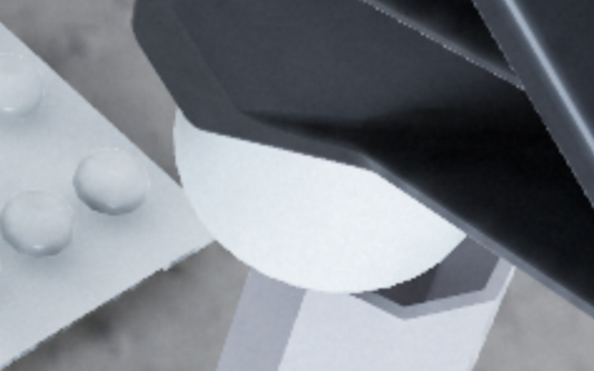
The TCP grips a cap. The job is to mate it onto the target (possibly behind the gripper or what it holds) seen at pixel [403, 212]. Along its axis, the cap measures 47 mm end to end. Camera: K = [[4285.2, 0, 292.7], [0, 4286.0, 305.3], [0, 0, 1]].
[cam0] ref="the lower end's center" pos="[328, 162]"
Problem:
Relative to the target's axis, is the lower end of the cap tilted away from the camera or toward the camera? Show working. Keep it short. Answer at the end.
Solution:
Lower end at [328, 162]
10 mm back along its center line: [345, 106]
If it were straight, that would be at [351, 98]
The difference has a component of 8.8 px toward the camera
At about 8.46 px/mm, that's 8.8 / 8.46 = 1.0 mm
Its top leans asin(1.0 / 10) = 6° that way, so its lower end points away from the camera
So: Away

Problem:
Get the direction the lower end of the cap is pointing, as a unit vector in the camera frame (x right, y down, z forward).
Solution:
[-0.15, 0.49, 0.86]

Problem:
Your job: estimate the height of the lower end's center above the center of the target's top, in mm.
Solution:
4.0

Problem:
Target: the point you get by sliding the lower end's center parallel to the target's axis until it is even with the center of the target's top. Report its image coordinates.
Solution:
[320, 187]

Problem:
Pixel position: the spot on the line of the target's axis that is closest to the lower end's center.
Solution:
[413, 188]
